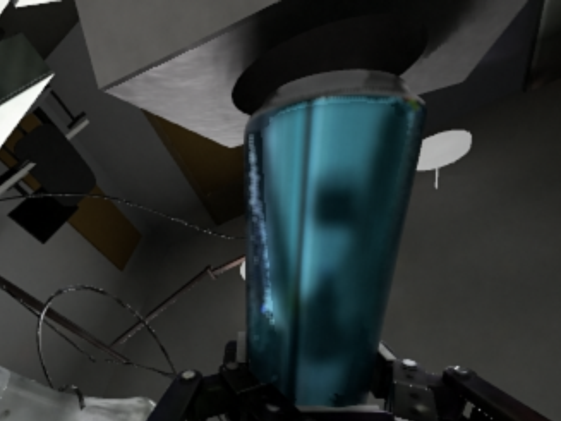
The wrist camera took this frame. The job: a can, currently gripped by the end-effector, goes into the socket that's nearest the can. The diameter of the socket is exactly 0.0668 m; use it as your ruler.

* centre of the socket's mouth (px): (320, 82)
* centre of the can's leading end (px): (330, 102)
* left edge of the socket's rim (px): (235, 107)
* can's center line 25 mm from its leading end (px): (323, 178)
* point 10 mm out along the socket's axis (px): (321, 114)
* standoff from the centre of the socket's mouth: 0.007 m
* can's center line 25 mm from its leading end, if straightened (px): (332, 177)
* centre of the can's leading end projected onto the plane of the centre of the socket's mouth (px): (330, 77)
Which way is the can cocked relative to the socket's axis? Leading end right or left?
right
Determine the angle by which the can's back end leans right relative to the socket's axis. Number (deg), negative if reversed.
-7.8
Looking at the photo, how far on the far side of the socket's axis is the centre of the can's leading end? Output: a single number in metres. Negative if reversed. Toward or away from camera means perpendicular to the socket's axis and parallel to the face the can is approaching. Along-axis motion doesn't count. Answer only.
-0.001
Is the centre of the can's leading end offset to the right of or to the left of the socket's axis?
right
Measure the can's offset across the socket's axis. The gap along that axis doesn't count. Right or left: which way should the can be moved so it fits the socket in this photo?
left
